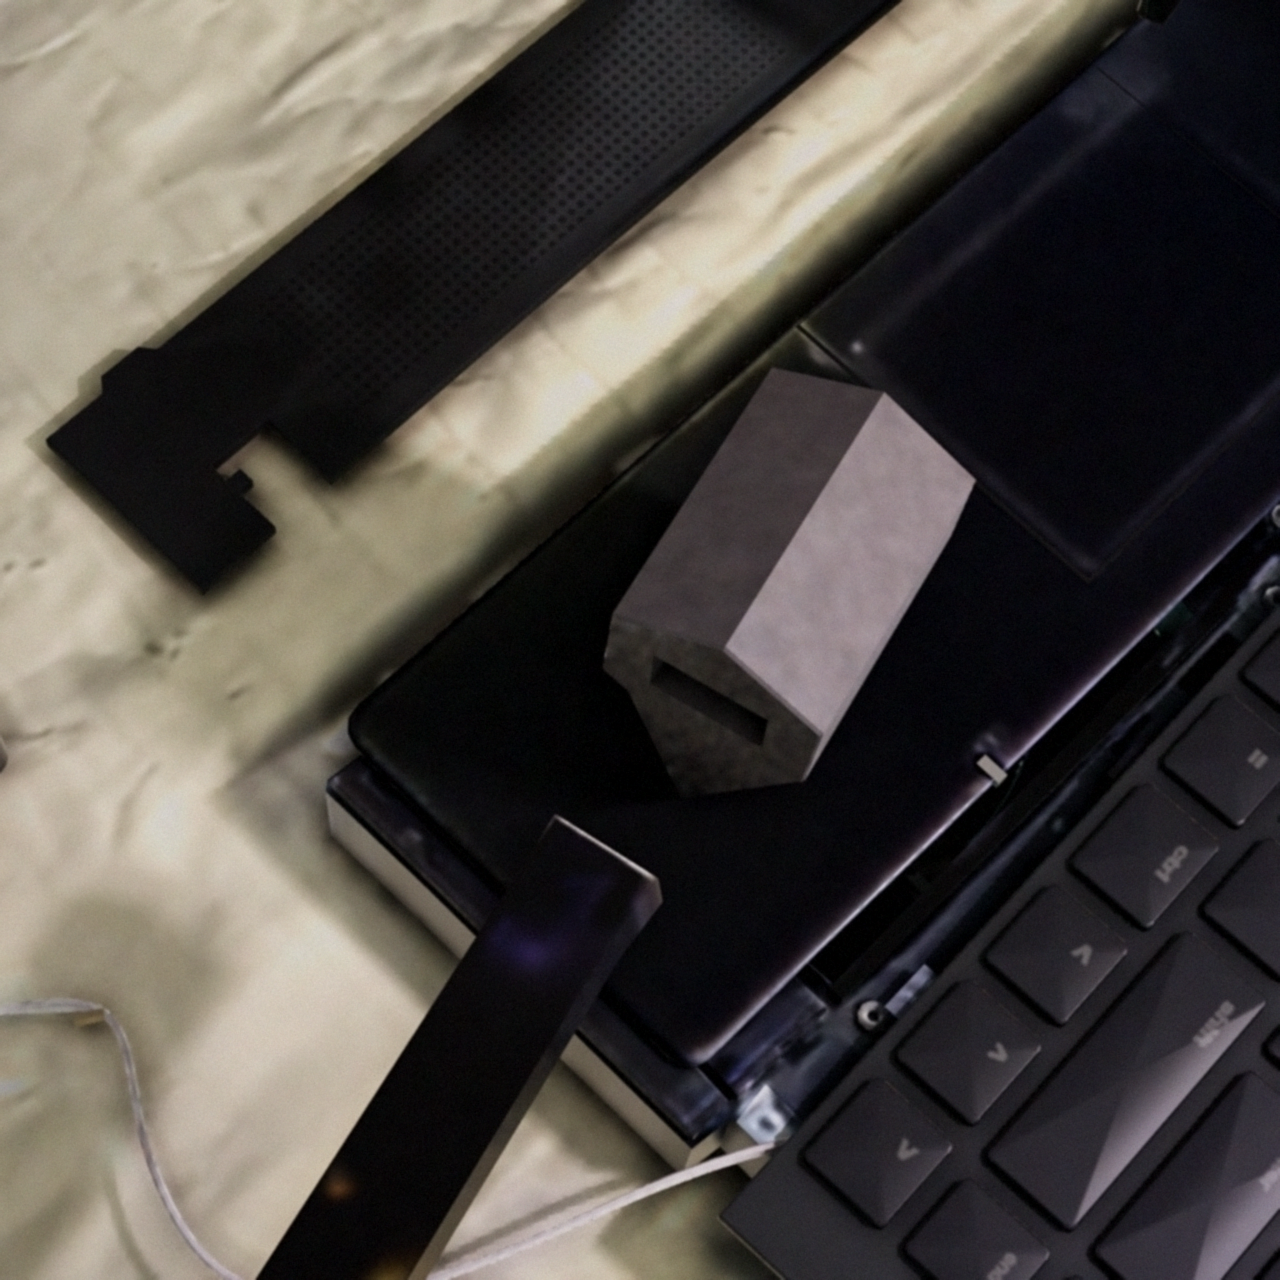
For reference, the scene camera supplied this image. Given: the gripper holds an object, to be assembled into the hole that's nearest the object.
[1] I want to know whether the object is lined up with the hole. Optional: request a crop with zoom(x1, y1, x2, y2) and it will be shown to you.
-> zoom(220, 500, 1000, 1280)
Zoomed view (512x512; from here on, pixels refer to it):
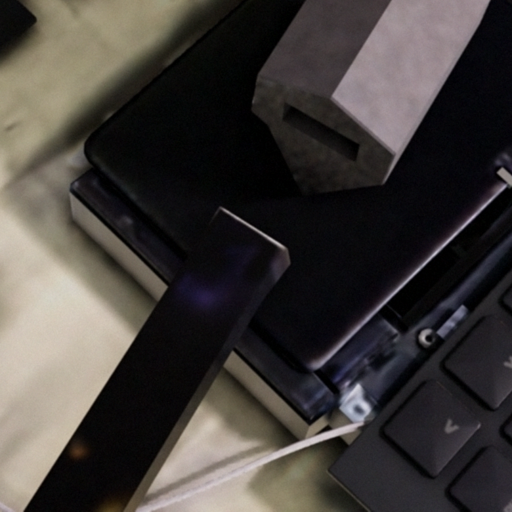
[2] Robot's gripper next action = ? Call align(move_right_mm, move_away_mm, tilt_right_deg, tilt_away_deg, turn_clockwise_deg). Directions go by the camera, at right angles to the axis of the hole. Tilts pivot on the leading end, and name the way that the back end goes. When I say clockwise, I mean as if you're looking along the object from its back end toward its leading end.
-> align(0.2, 0.2, 0, -1, 7)
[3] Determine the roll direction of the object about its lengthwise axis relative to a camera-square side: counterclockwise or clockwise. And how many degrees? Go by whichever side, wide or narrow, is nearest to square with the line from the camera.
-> Counterclockwise, 13°
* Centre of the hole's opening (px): (320, 132)
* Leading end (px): (256, 233)
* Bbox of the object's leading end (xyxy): [220, 206, 292, 259]
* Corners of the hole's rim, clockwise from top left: (284, 101), (361, 145), (355, 162), (280, 119)
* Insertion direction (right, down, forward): [0.50, -0.78, 0.37]
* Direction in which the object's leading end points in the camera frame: [0.51, -0.79, 0.34]
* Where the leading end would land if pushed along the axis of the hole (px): (319, 131)
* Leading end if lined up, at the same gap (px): (257, 233)
